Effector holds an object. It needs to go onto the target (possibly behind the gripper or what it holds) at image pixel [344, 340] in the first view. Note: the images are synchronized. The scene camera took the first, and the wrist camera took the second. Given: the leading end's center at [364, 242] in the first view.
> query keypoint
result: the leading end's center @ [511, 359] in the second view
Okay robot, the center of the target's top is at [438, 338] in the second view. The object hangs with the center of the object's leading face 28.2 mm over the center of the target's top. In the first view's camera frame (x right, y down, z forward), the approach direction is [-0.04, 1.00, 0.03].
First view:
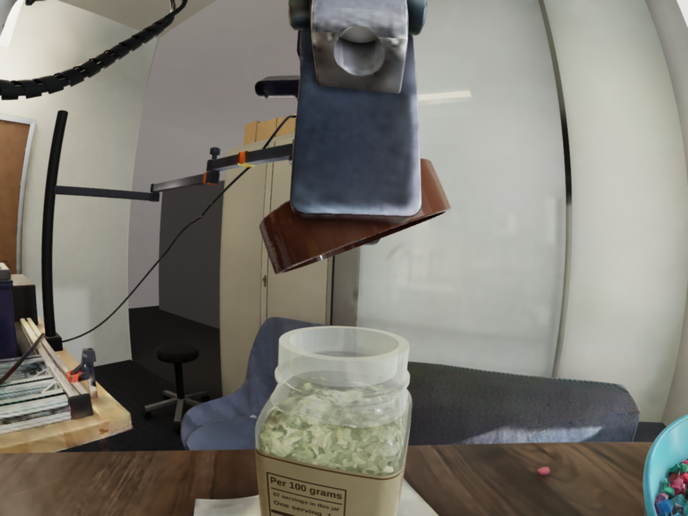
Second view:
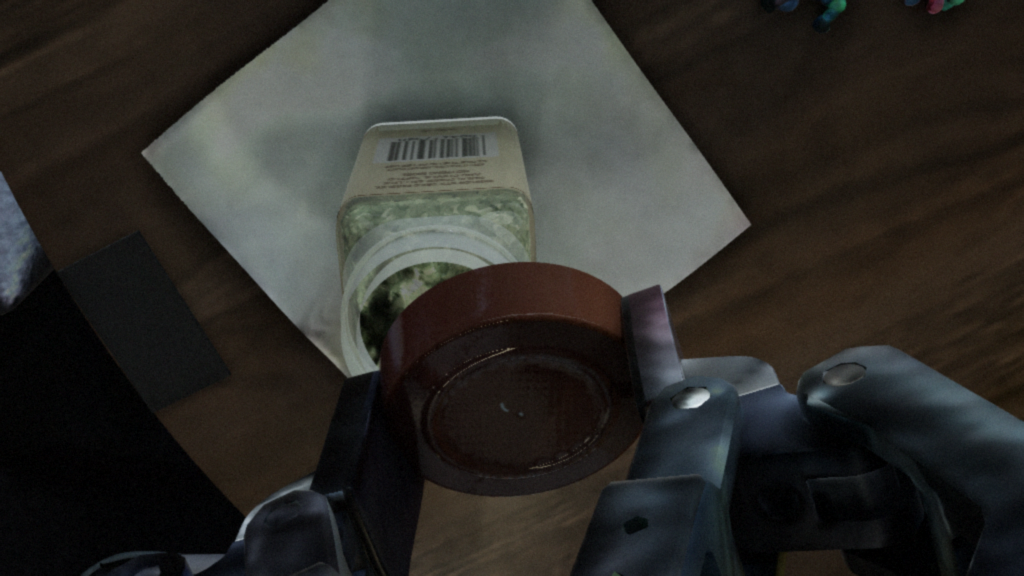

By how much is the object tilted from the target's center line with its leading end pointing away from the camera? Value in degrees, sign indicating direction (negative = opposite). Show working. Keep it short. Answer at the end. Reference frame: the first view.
If it were straight, the object would be seen about 91° from end-on
It's seen about 91° from end-on
Its rear end leans 91 - 91 = 0°
So: 0
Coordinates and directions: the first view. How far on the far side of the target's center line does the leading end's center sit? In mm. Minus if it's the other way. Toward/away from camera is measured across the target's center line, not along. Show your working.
The first view: leading end at [364, 242], target at [344, 340]
The second view: leading end at [511, 359], target at [438, 338]
Let g be the gap along the axis, d the offset away from the first view's camera, and s the offset to the right in the first view
s ≈ 4.0 mm
In the first view it looks 23.3 mm out along the axis: 0.96 g + 0.26 d - 0.01 s = 23.3
In the second view it looks 12.5 mm across the axis (right is positive): -0.95 d - 0.32 s = 12.5
Solving: g = 28.2 mm, d = -14.5 mm
So: -14.5
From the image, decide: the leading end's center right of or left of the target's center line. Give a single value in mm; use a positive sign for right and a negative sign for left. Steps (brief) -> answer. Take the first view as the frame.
Leading end at [364, 242], target at [344, 340]
Gap along the axis ≈ 28.2 mm
Pushed straight on, it lands at [358, 356]
Its miss has a component of 14.9 px right
Scale that way ≈ 3.72 px/mm
Offset = 14.9 / 3.72 = 4.0 mm
So: 4.0
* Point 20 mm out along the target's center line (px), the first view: [347, 271]
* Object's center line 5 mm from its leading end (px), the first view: [356, 223]
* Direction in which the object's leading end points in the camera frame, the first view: [0.35, 0.94, 0.00]
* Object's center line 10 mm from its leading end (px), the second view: [519, 404]
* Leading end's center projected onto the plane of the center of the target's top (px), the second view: [505, 300]
